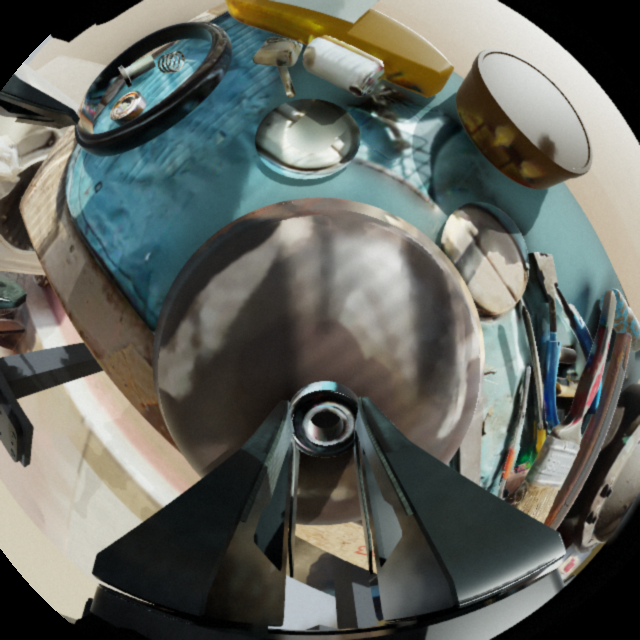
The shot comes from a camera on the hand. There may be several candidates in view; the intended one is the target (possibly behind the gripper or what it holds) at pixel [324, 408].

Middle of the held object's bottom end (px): (324, 414)
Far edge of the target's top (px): (330, 485)
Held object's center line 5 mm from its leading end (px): (325, 421)
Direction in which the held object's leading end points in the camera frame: [-0.01, -0.14, 0.99]
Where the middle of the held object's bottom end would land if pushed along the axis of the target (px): (324, 411)

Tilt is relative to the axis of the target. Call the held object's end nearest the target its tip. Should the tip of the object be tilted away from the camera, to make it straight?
Yes

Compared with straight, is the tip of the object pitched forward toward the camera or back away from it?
The tip is pitched forward toward the camera.

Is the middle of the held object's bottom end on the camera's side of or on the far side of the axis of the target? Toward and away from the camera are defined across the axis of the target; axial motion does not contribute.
Far side

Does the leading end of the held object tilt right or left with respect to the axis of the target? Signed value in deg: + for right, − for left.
0

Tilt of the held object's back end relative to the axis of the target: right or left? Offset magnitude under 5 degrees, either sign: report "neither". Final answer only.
neither
